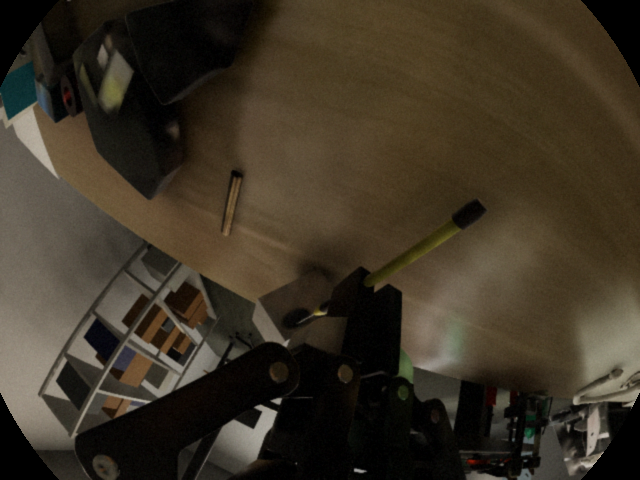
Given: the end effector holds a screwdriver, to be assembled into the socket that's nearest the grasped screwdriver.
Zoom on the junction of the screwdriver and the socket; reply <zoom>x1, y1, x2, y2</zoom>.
<zoom>240, 260, 340, 360</zoom>
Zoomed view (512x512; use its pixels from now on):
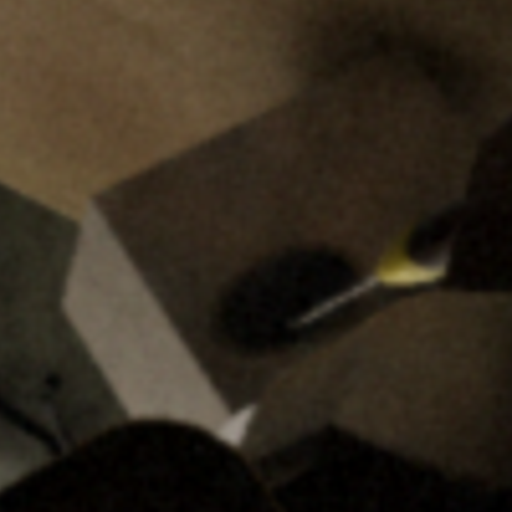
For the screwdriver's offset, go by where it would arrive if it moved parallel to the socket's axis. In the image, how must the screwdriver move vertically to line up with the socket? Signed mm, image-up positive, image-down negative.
+5.9 mm
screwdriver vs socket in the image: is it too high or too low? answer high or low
low
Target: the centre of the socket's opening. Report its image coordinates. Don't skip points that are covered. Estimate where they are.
(289, 298)
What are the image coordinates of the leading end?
(284, 327)
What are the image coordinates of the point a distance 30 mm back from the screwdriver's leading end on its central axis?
(420, 252)
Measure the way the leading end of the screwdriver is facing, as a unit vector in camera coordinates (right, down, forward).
[-0.51, 0.51, 0.69]
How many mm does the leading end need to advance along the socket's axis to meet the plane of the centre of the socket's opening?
6.6 mm
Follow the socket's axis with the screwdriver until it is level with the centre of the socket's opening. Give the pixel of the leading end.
(271, 342)
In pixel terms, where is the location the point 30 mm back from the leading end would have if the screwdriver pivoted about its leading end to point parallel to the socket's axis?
(358, 236)
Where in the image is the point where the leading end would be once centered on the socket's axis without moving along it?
(302, 281)
